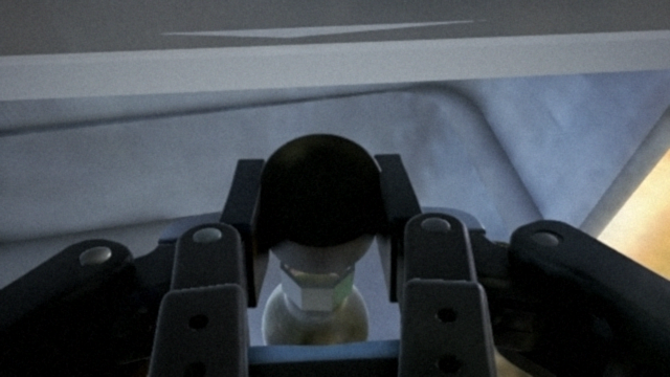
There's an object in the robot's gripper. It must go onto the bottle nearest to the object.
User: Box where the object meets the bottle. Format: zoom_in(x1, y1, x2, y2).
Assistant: zoom_in(170, 110, 410, 350)
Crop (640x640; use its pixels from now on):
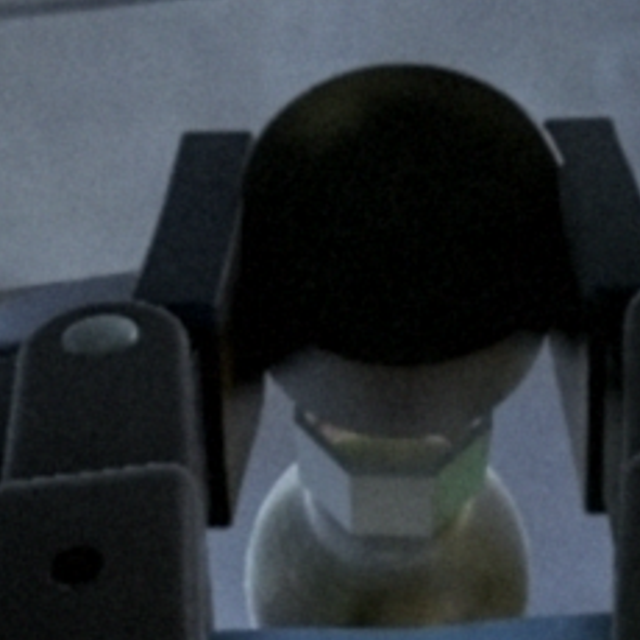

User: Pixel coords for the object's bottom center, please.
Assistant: (399, 295)

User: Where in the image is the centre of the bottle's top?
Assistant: (394, 387)

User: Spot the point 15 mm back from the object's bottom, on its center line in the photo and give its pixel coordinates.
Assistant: (400, 223)

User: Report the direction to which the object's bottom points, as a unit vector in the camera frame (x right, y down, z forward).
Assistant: [-0.03, 0.49, 0.87]

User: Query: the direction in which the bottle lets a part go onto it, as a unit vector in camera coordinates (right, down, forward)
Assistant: [-0.03, 0.60, 0.80]

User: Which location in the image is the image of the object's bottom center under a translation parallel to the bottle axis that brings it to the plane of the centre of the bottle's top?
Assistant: (397, 445)

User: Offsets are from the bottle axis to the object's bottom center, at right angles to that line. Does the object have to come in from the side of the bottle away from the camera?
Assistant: No

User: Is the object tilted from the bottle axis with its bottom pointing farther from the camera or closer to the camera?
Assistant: Farther

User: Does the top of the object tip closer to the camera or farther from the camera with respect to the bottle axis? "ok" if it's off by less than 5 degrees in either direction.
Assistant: Closer
